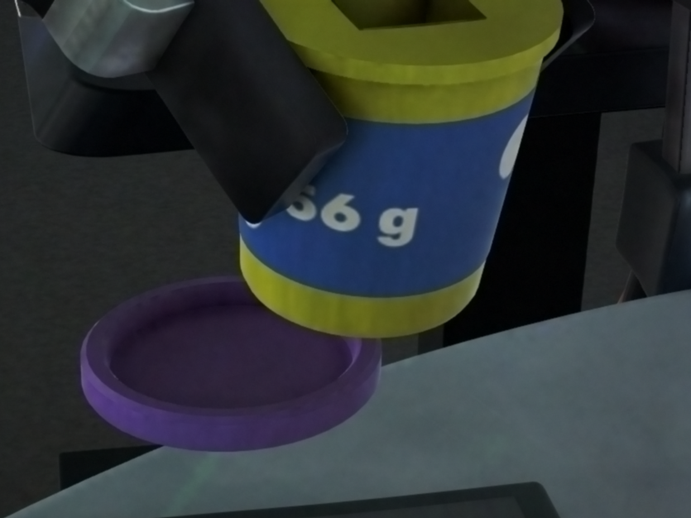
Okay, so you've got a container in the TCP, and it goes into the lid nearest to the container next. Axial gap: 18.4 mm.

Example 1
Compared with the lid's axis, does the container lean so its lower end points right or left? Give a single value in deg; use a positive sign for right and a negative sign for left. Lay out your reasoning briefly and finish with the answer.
Lower end at (359, 273)
30 mm back along its center line: (375, 99)
If it were straight, that would be at (359, 92)
The difference has a component of 15.3 px right
At about 6.77 px/mm, that's 15.3 / 6.77 = 2.3 mm
Its back end leans asin(2.3 / 30) = 4° that way, so its lower end points left
Final answer: -4
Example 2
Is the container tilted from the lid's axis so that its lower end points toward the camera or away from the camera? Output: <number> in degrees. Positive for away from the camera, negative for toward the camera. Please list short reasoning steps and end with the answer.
If it were straight, the container would be seen about 64° from end-on
It's seen about 59° from end-on
Its back end leans 64 - 59 = 5° toward the camera, so its lower end points away from the camera
Final answer: 5
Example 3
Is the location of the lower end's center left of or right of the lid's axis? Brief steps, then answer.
Lower end at (359, 273), lid at (230, 341)
Gap along the axis ≈ 18.4 mm
Pushed straight in, it lands at (358, 375)
Its miss has a component of 128.1 px right
Scale that way ≈ 6.07 px/mm
Offset = 128.1 / 6.07 = 21.1 mm
Final answer: Right
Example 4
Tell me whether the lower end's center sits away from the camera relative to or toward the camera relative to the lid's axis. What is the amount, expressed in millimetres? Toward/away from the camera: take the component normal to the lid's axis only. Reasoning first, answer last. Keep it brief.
Lower end at (359, 273), lid at (230, 341)
Gap along the axis ≈ 18.4 mm
Pushed straight in, it lands at (358, 375)
Its miss has a component of 37.1 px toward the camera
Scale that way ≈ 2.95 px/mm
Offset = 37.1 / 2.95 = 12.6 mm
Final answer: Toward, 12.6 mm
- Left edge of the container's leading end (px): (236, 267)
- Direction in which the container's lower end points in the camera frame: [-0.06, 0.84, 0.54]
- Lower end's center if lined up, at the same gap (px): (226, 241)
